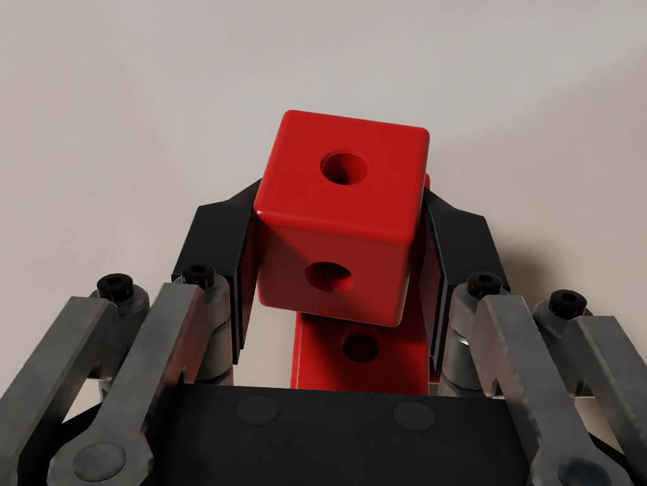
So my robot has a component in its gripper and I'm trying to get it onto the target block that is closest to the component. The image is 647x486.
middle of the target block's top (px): (365, 278)
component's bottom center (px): (339, 263)
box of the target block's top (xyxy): [291, 163, 430, 413]
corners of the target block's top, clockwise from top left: (312, 163), (430, 169), (428, 413), (291, 404)
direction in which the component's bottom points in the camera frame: [-0.02, 0.63, 0.78]
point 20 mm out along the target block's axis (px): (369, 247)
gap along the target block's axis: 8 mm
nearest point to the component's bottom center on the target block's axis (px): (367, 267)
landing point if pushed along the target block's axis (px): (339, 275)

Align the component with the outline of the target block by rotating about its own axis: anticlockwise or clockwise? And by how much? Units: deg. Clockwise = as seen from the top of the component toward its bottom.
anticlockwise, 7°

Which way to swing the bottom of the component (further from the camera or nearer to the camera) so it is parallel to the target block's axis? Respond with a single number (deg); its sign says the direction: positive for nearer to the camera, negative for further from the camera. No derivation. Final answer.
-14

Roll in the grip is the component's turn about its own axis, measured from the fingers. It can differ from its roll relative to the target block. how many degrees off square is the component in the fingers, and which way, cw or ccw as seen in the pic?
8° cw

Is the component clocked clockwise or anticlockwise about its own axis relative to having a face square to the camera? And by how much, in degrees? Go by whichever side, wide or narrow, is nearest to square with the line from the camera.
clockwise, 7°
